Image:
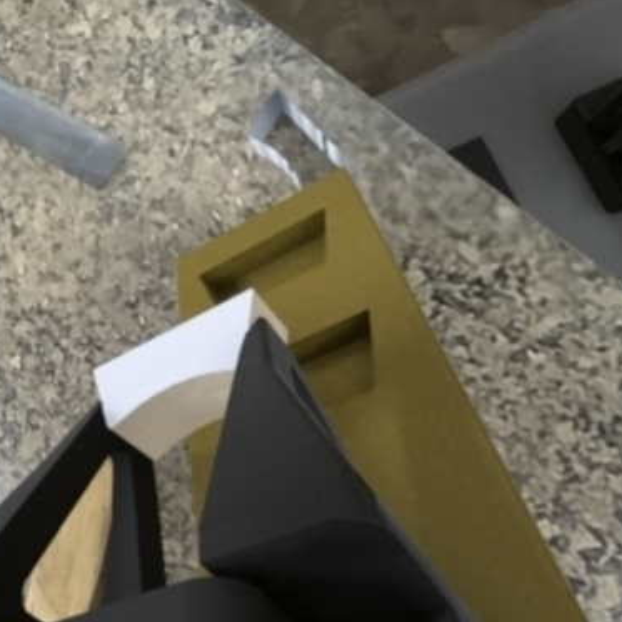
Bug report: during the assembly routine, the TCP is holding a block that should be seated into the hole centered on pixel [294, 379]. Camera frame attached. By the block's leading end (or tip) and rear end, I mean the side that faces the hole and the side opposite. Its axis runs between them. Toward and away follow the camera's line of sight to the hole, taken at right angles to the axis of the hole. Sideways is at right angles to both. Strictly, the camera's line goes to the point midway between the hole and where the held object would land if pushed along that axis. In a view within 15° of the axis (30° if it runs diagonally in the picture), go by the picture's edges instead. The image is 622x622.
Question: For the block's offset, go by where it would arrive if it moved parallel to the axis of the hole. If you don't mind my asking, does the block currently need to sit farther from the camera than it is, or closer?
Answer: farther

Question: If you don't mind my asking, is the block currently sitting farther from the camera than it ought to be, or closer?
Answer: closer

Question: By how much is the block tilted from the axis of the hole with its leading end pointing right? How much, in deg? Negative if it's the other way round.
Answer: 0.6

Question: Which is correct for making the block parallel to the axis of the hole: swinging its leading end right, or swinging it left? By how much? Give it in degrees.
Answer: 0.6 degrees left

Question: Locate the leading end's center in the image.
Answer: (211, 400)

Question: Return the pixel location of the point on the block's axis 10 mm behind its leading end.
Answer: (189, 380)

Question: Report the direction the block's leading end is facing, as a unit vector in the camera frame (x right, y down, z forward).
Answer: [0.58, 0.61, 0.54]

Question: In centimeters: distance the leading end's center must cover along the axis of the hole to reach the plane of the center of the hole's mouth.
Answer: 2.2 cm

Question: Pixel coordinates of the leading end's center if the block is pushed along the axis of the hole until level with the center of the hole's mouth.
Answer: (253, 439)
